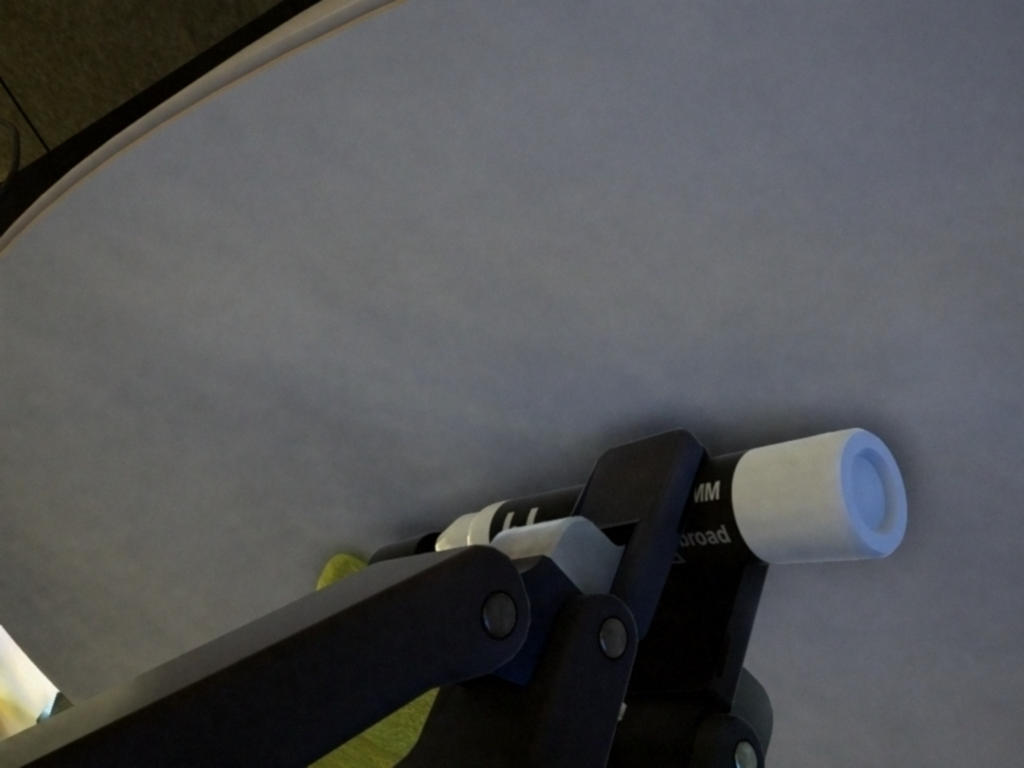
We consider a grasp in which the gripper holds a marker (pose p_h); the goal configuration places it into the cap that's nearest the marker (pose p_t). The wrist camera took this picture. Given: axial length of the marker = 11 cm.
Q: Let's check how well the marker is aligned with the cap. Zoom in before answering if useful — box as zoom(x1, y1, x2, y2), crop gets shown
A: zoom(340, 480, 510, 650)
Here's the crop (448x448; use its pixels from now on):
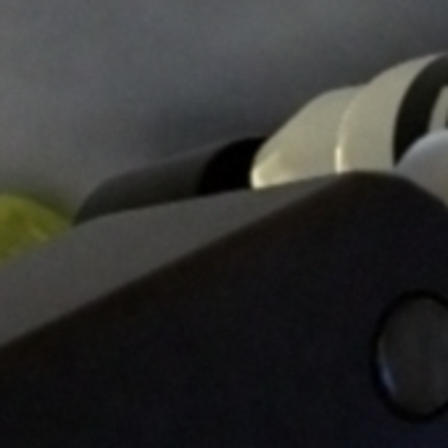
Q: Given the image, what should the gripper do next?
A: Tilt the marker's back end 8° up in the image, pivoting on its leading end. Move the marker 2.4 mm down in the image and 2.5 mm toward the camera. Then slide it straight in.
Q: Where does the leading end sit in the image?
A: (288, 178)
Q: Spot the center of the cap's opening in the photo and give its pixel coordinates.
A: (263, 216)
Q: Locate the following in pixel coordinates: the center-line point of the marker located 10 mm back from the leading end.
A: (349, 170)
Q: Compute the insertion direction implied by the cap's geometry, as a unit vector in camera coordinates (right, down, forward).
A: [-0.58, 0.36, 0.73]
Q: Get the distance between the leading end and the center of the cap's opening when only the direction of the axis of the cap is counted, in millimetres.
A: 2.3 mm
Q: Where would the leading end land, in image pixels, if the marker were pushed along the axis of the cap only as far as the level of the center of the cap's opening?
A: (275, 183)
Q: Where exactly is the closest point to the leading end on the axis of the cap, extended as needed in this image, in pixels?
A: (276, 211)
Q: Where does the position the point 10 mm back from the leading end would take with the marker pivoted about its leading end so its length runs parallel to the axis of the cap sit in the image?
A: (346, 155)
